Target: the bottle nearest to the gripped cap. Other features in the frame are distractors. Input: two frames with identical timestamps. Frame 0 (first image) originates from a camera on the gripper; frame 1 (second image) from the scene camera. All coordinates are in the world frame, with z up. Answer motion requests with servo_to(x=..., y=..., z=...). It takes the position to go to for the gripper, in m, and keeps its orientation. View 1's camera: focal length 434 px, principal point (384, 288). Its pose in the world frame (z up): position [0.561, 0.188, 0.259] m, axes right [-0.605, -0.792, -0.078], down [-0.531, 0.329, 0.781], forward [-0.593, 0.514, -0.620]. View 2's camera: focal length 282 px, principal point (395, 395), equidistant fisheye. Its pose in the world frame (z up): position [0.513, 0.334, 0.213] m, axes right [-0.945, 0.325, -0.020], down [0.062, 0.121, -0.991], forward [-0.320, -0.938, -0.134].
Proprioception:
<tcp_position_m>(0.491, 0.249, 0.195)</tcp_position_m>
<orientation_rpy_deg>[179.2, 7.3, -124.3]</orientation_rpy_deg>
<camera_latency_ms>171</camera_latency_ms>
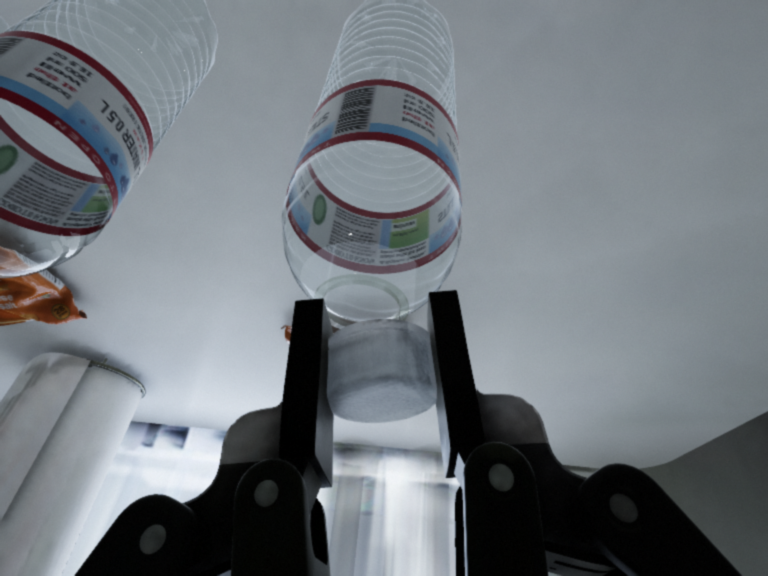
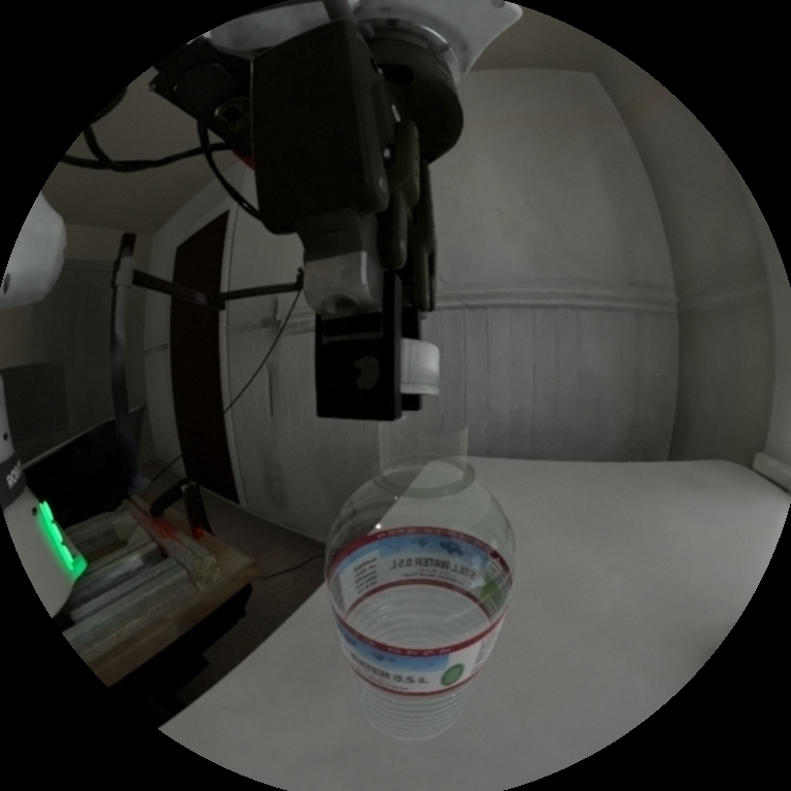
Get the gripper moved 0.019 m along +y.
servo_to(x=0.491, y=0.268, z=0.195)
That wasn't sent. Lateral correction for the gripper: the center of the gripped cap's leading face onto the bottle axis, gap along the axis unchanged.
servo_to(x=0.486, y=0.262, z=0.195)
